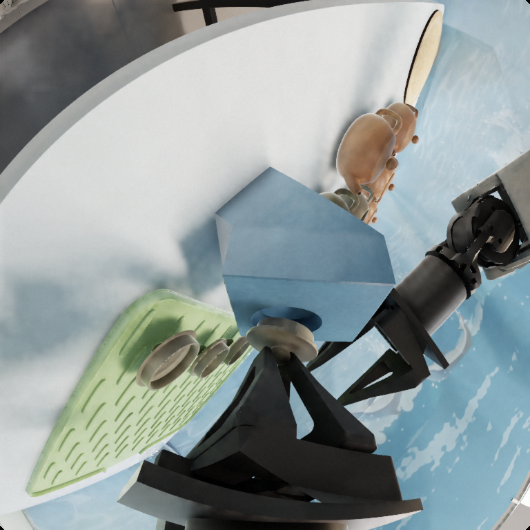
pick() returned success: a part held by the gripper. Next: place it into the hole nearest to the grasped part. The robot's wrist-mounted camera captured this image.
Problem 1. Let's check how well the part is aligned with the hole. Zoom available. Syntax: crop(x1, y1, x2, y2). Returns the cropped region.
crop(220, 240, 370, 390)
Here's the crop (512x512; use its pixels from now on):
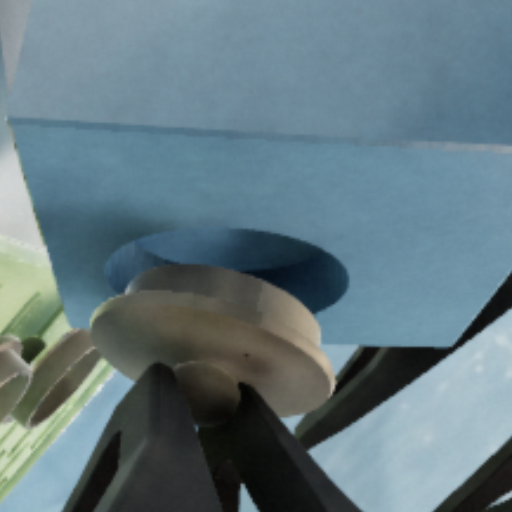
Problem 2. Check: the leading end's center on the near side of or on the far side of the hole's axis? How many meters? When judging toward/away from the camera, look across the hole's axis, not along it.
0.0005 m to the near side
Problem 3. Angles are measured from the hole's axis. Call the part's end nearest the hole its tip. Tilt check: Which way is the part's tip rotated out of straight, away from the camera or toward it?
The tip is rotated 6° away from the camera.
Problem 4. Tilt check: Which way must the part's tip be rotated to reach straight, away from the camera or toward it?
The tip must be rotated 6° toward the camera.
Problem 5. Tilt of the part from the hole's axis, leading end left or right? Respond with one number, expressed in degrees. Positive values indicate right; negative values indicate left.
11
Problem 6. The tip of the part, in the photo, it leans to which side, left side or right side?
right
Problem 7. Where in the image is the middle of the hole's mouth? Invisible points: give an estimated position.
x=226, y=282
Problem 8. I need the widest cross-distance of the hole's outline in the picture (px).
245
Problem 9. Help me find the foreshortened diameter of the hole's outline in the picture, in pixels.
98
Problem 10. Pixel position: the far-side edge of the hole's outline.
x=224, y=325
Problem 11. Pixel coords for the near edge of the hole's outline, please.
x=229, y=227
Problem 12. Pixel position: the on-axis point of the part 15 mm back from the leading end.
x=201, y=389
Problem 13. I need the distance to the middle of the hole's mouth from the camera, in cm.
16.4 cm
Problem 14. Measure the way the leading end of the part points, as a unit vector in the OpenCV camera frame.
[0.29, -0.72, 0.63]
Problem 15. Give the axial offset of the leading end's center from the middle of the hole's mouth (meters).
0.0069
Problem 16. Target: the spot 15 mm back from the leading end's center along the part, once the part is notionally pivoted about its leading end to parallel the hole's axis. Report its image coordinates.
x=218, y=395
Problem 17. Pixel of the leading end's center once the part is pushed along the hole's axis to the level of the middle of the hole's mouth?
x=225, y=281
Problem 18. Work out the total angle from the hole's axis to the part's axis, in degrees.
13
